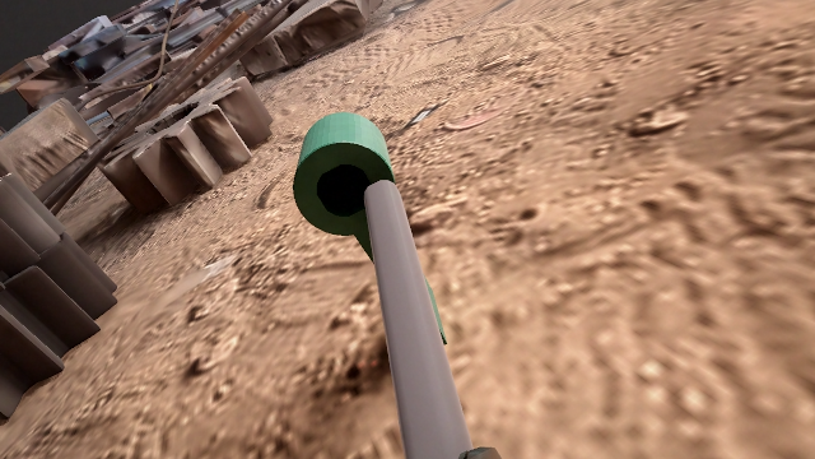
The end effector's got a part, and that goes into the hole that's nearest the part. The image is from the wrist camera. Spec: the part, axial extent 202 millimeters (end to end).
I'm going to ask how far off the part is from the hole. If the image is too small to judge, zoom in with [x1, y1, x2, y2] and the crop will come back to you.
[290, 80, 530, 320]
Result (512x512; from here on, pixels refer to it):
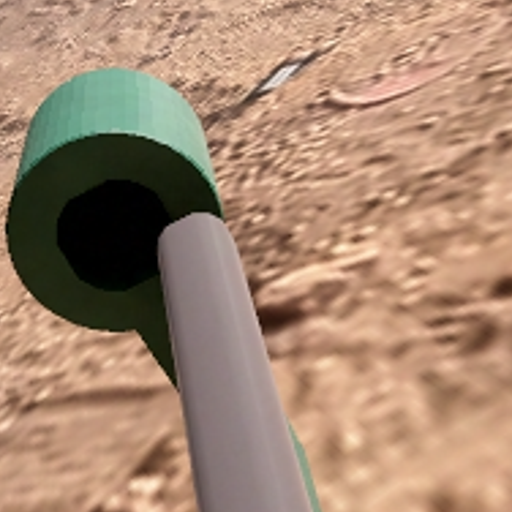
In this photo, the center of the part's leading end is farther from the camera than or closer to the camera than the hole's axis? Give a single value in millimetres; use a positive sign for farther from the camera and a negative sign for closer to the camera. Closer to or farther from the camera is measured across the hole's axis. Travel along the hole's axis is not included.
-1
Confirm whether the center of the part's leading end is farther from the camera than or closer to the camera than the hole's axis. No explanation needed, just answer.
Closer
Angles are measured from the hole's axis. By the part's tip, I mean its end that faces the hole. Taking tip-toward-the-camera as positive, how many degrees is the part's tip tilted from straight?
6 degrees
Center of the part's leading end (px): (196, 248)
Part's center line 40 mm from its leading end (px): (240, 445)
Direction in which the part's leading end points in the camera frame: [-0.15, -0.53, 0.84]
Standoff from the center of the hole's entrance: 9 mm
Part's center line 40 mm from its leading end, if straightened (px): (224, 413)
